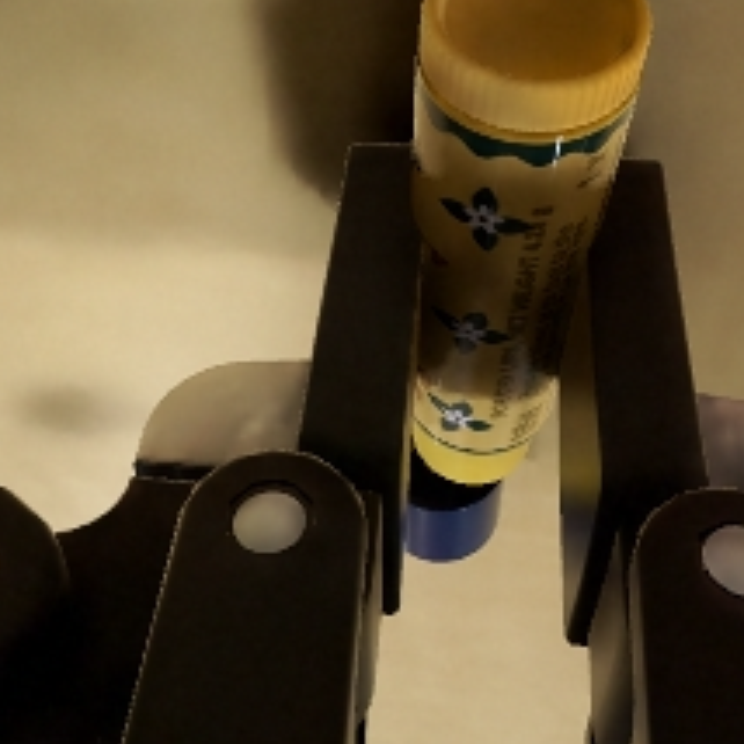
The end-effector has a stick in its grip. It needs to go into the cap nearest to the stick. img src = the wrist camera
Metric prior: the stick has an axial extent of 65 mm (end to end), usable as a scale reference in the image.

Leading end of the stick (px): (470,436)
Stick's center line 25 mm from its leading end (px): (487,321)
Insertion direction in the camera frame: [0.07, 0.66, 0.75]
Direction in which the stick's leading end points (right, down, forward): [0.04, 0.59, 0.80]
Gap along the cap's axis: 4 mm
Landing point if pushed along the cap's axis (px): (468,454)
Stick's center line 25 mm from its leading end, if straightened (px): (478,303)

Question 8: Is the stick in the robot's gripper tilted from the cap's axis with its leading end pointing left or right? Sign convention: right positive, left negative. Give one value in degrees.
-2

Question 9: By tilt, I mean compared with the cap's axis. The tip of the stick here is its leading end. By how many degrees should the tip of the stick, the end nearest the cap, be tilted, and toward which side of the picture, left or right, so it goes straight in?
2° to the right

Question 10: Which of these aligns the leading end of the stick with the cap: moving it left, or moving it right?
Left

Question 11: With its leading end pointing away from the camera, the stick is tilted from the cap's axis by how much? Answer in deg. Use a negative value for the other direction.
+5

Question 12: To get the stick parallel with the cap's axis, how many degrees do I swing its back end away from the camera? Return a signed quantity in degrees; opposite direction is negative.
+5

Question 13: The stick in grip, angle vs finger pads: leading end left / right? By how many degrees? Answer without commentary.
Left, 1°
